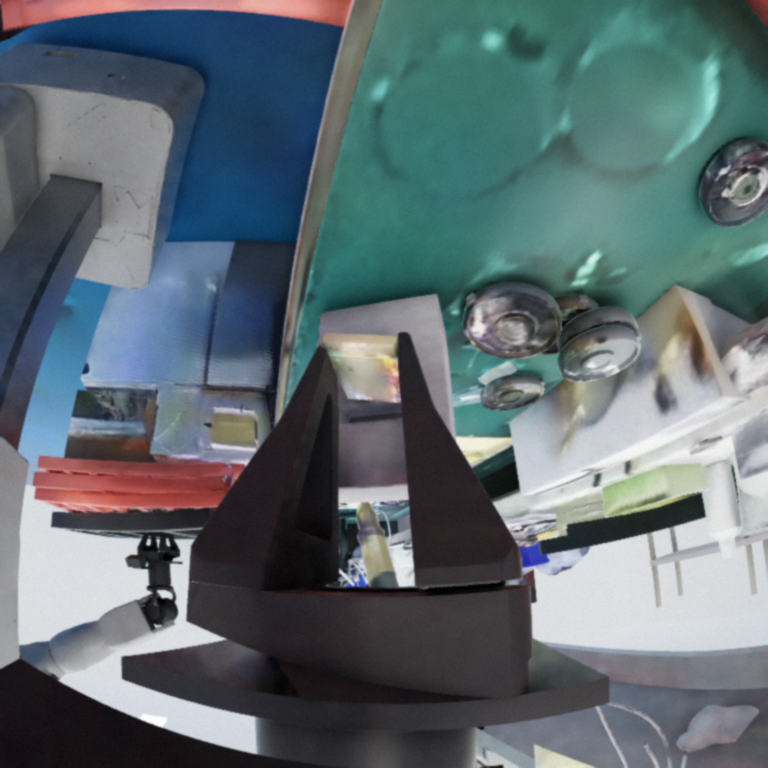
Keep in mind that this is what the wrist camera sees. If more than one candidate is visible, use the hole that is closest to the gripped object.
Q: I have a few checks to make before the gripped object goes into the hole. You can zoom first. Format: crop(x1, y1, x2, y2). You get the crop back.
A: crop(290, 300, 470, 480)
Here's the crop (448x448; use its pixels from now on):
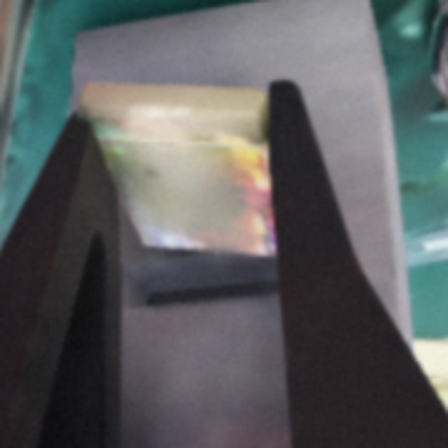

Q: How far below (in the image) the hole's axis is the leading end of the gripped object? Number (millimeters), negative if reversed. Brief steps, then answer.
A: Leading end at (222, 241), hole at (201, 277)
Gap along the axis ≈ 6.7 mm
Pushed straight in, it lands at (233, 258)
Its miss has a component of 16.2 px up in the image
Scale that way ≈ 6.01 px/mm
Offset = 16.2 / 6.01 = 2.7 mm
So: -2.7

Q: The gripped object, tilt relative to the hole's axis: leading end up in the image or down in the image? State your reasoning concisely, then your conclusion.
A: Leading end at (222, 241)
30 mm back along its center line: (173, 113)
If it were straight, that would be at (160, 144)
The difference has a component of 30.7 px up in the image
At about 7.03 px/mm, that's 30.7 / 7.03 = 4.4 mm
Its back end leans asin(4.4 / 30) = 8° that way, so its leading end points down in the image
So: Down

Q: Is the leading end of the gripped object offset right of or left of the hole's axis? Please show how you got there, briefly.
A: Leading end at (222, 241), hole at (201, 277)
Gap along the axis ≈ 6.7 mm
Pushed straight in, it lands at (233, 258)
Its miss has a component of 31.7 px right
Scale that way ≈ 6.31 px/mm
Offset = 31.7 / 6.31 = 5.0 mm
So: Right

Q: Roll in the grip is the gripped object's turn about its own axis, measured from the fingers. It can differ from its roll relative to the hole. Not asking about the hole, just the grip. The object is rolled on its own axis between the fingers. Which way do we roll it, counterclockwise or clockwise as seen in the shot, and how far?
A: Counterclockwise, 12°

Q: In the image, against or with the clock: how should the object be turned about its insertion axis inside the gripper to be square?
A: against the clock

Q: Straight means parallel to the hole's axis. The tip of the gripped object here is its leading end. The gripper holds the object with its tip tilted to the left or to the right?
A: The tip is tilted to the left.

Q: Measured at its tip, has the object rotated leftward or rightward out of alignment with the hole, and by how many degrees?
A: Leftward, 3°

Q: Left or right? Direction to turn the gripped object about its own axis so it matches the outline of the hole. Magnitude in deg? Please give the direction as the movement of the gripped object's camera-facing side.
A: Right, 11°

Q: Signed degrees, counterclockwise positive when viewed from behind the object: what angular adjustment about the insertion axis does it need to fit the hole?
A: +11
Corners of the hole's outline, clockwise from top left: (119, 263), (287, 244), (289, 292), (118, 309)
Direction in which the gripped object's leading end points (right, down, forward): [0.19, 0.55, 0.81]
